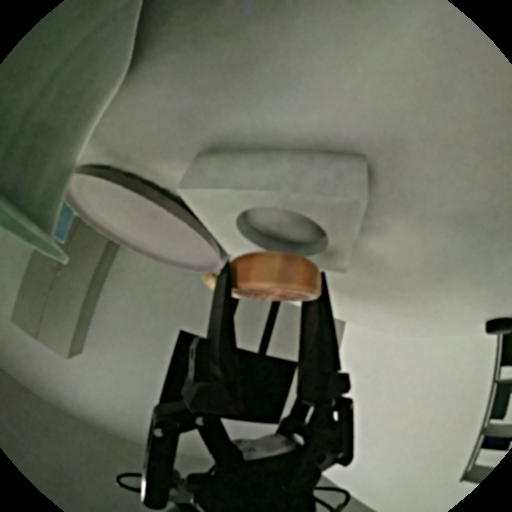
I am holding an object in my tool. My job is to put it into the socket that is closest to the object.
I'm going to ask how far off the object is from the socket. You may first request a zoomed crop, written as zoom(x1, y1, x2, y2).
zoom(200, 160, 400, 360)
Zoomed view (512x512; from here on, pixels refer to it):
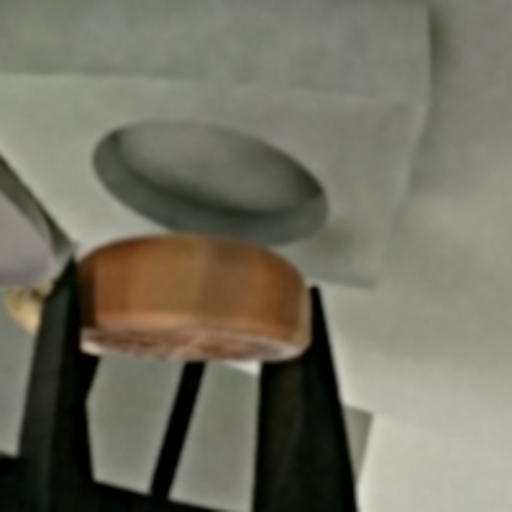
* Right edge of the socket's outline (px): [323, 225]
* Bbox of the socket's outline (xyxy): [91, 119, 328, 247]
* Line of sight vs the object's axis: 74 degrees
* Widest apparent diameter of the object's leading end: 204 px
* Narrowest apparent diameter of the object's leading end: 59 px
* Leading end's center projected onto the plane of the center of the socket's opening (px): [208, 195]
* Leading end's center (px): [190, 262]
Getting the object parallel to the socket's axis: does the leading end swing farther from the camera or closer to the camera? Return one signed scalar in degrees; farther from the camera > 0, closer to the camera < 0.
4
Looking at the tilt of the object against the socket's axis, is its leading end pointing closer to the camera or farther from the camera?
Closer
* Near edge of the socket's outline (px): [225, 127]
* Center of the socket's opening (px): [208, 193]
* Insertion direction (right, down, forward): [0.28, -0.90, 0.35]
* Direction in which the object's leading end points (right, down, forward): [0.08, -0.95, 0.30]
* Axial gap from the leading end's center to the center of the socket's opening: 18 mm
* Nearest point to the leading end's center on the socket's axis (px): [189, 261]
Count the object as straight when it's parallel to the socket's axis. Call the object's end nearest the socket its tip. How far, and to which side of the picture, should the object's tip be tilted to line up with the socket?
11° to the right
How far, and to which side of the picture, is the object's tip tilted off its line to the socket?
11° to the left
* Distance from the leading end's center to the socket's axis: 1 mm
